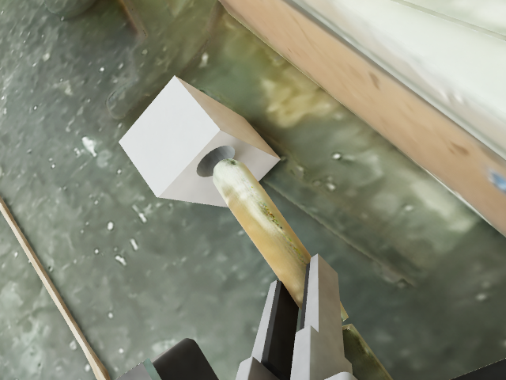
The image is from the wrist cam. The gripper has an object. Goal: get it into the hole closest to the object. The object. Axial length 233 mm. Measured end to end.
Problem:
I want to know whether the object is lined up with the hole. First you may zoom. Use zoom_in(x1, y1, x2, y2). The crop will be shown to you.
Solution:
zoom_in(160, 110, 340, 290)
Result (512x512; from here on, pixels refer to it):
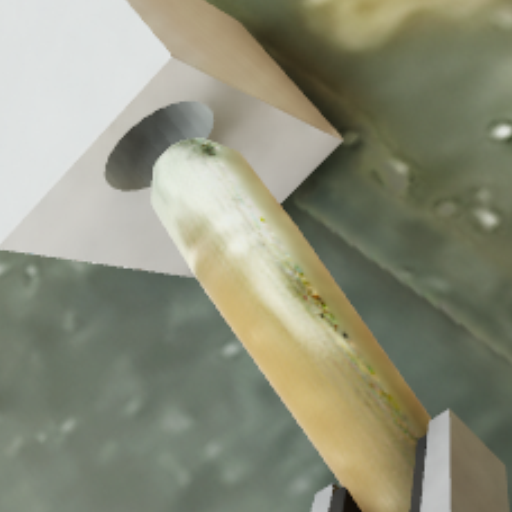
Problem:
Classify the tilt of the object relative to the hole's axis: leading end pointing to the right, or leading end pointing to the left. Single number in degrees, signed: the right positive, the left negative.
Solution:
4
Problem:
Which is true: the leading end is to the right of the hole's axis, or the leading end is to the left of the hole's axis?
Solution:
Right
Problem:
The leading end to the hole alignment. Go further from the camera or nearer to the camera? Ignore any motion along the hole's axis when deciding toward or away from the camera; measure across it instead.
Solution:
Nearer
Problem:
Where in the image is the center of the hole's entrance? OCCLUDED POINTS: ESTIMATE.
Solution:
(160, 147)
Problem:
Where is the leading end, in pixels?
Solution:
(181, 156)
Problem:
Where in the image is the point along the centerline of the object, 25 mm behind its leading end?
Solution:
(254, 262)
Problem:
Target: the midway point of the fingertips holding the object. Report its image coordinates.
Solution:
(407, 484)
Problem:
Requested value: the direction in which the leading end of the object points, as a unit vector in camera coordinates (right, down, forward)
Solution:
[-0.54, -0.75, 0.38]
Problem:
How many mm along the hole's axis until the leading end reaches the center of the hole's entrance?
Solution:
3.2 mm
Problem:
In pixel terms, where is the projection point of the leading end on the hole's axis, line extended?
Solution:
(169, 159)
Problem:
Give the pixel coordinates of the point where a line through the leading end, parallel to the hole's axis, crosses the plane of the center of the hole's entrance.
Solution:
(171, 144)
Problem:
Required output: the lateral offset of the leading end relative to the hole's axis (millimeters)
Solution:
2.8
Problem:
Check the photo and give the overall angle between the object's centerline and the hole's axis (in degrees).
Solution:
4
